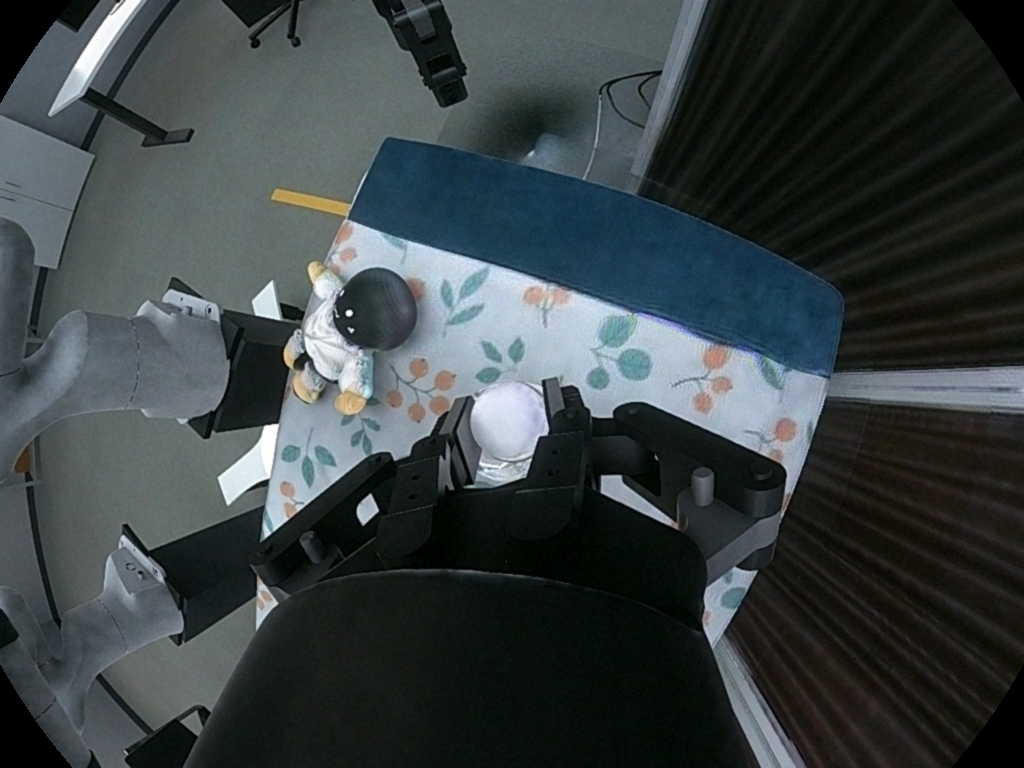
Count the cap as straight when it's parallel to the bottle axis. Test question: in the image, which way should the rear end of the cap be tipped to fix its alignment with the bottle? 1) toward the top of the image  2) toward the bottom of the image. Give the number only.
2

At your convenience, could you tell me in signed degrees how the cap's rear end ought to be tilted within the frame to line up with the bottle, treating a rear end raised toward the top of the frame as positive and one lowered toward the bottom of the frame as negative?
-15°

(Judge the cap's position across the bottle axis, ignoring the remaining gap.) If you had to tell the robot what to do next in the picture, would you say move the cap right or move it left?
I'd say move it left.

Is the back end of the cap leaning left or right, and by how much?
Left, 3°

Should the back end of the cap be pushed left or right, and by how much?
Right, 3°

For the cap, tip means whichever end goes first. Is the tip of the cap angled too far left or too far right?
Too far right

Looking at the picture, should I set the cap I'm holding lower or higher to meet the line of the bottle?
lower

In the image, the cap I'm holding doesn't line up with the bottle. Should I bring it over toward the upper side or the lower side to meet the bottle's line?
lower
